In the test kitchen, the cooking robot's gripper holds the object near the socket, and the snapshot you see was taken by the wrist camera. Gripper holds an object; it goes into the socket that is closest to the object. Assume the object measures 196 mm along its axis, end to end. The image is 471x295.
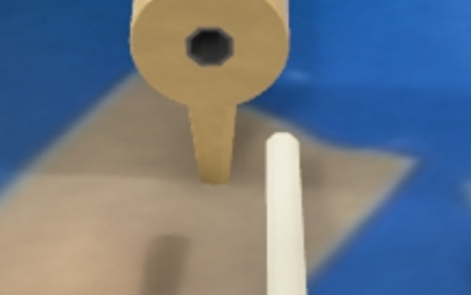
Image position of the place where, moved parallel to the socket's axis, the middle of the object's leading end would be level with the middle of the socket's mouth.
(280, 82)
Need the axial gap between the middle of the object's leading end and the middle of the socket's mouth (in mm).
18.9 mm
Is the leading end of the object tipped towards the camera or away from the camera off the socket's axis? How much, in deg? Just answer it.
away, 5.7°
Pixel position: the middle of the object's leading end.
(282, 143)
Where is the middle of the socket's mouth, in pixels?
(209, 46)
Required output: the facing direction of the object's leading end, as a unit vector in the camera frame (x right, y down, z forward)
[0.00, -0.66, 0.75]
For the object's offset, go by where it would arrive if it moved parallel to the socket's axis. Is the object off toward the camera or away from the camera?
away from the camera
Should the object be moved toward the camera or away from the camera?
toward the camera
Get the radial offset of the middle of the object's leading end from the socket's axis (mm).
16.6 mm
